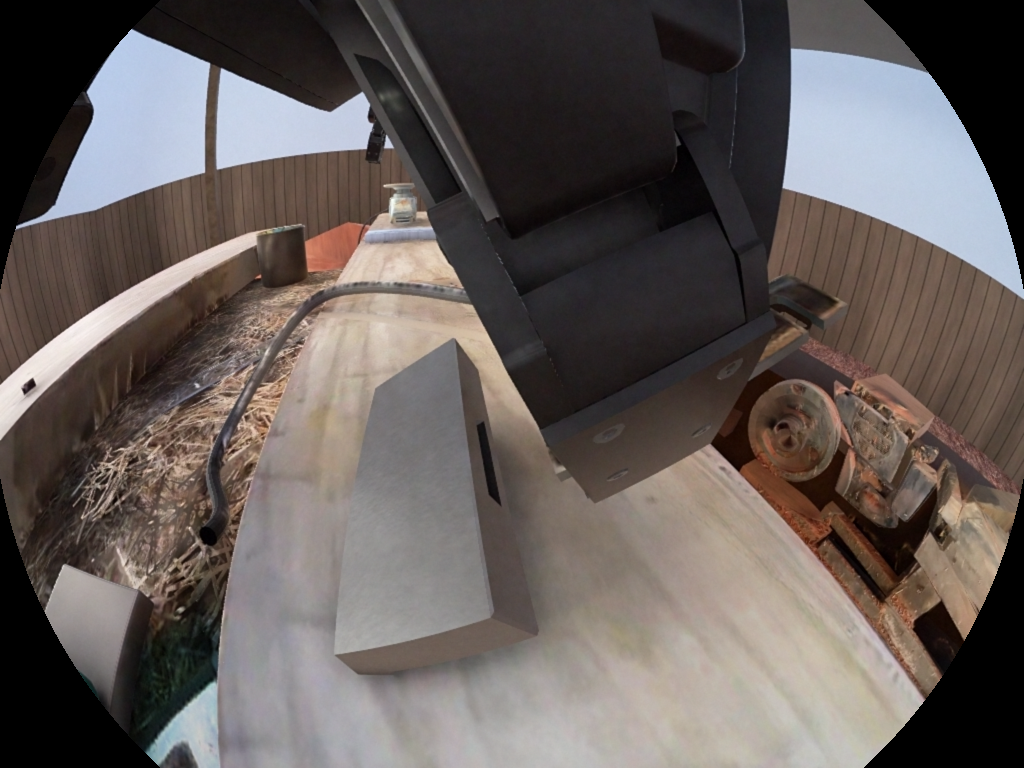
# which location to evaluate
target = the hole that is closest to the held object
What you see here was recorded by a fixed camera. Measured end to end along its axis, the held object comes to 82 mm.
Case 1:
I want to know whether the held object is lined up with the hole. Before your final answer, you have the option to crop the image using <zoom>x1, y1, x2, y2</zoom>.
<zoom>340, 80, 920, 660</zoom>
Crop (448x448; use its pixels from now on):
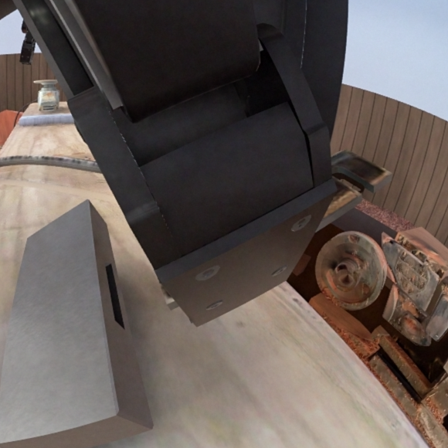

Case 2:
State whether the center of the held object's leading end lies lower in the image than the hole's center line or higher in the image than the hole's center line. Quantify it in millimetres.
Lower, 2.5 mm
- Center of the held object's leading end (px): [157, 274]
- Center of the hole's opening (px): [113, 288]
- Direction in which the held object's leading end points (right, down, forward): [-0.88, 0.45, 0.12]
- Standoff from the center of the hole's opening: 13.1 mm
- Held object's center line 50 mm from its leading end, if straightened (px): [298, 190]
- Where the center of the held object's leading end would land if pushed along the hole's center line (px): [118, 295]
